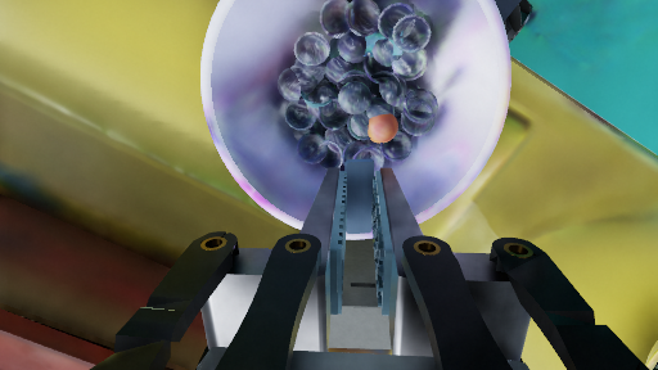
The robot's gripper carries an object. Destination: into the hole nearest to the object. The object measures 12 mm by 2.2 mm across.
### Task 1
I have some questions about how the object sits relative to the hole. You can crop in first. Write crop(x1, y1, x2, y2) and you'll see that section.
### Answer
crop(250, 130, 470, 350)
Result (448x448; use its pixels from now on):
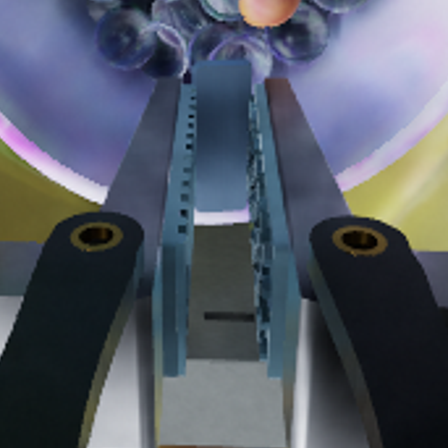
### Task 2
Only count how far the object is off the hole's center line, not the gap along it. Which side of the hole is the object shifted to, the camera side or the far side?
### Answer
The camera side, 7 mm.
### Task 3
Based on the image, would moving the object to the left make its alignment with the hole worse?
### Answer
Yes
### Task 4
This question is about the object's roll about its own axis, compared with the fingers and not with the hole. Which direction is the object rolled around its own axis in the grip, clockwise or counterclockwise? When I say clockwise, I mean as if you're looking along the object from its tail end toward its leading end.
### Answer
counterclockwise
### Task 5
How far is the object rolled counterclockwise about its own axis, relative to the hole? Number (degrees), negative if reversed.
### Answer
6.1
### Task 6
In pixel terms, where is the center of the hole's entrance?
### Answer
(229, 316)
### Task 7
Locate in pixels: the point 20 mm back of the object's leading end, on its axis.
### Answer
(221, 127)
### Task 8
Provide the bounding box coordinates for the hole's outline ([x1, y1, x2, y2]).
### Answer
[202, 312, 255, 321]
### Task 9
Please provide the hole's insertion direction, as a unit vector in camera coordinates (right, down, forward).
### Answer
[0.00, 0.91, 0.42]
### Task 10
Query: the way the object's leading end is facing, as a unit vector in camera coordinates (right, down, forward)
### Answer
[0.02, 0.91, 0.42]
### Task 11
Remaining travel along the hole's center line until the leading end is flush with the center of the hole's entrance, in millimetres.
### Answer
35 mm
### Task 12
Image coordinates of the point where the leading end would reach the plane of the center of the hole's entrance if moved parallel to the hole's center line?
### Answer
(215, 335)
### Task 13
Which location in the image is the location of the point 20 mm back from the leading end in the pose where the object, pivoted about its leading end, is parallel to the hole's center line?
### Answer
(223, 127)
